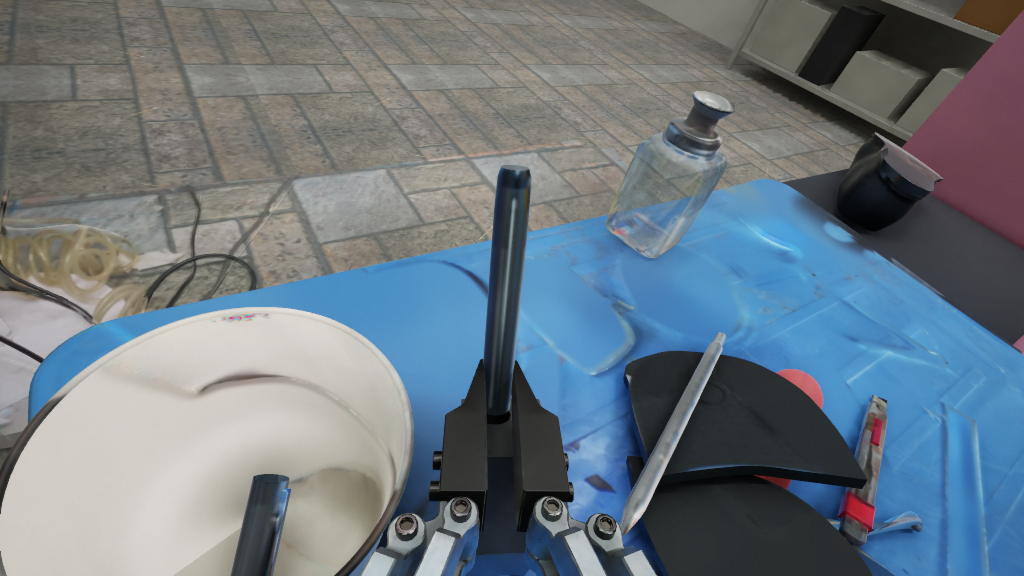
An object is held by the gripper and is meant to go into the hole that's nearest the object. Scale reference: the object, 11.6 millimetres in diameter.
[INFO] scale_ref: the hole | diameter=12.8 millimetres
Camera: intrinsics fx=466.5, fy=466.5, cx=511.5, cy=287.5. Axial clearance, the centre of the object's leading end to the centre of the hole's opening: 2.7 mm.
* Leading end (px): (495, 405)
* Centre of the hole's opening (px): (493, 414)
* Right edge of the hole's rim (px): (510, 415)
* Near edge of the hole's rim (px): (492, 424)
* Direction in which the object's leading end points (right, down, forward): [-0.08, 0.90, 0.42]
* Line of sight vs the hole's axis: 56.4°
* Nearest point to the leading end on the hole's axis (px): (494, 408)
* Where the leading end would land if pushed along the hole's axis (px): (494, 411)
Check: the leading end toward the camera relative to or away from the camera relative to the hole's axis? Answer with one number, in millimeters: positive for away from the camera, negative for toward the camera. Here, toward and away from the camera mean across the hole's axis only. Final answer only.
2
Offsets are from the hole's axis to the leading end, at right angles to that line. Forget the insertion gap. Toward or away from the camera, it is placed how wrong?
Too far away from the camera
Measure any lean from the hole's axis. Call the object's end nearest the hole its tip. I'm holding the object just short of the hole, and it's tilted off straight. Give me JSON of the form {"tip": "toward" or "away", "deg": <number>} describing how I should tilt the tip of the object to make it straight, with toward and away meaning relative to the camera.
{"tip": "toward", "deg": 6.4}
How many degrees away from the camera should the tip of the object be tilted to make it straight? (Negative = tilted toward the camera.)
-6.4°
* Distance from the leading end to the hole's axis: 2 mm
